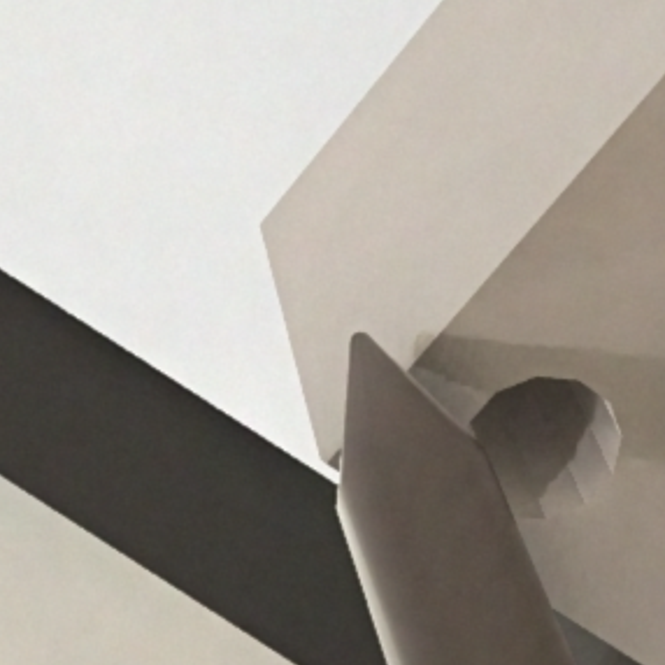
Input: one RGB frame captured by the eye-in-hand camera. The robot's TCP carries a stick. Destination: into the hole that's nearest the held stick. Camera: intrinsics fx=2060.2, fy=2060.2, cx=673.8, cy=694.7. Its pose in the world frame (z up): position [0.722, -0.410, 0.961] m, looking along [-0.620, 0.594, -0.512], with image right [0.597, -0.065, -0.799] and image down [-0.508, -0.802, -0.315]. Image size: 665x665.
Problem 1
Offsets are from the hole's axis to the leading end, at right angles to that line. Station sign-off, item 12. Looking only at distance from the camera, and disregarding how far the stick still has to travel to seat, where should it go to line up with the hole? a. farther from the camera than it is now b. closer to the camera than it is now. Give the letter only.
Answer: a
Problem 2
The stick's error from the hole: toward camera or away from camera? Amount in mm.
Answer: Toward camera, 11.4 mm.
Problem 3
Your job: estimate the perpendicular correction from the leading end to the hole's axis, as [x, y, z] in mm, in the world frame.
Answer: [-1.7, -0.6, -13.6]
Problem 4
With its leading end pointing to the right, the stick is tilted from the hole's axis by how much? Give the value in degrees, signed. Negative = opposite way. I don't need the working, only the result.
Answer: -1
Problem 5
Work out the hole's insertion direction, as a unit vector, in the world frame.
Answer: [-0.33, 0.94, 0.00]
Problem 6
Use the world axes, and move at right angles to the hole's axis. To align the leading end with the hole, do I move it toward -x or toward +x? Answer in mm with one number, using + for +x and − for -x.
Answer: -1.7
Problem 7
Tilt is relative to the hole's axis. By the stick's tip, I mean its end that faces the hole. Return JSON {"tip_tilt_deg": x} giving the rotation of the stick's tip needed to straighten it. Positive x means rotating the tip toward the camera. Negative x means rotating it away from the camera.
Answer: {"tip_tilt_deg": -7}
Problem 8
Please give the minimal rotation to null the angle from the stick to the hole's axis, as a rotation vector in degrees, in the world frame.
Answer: [-6, -2, 4]
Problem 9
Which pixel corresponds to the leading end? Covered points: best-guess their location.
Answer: (358, 336)
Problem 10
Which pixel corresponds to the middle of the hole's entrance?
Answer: (541, 449)
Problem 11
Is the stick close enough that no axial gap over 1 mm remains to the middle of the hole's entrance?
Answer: yes
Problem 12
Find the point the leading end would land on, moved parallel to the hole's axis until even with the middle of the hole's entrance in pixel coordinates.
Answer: (357, 332)
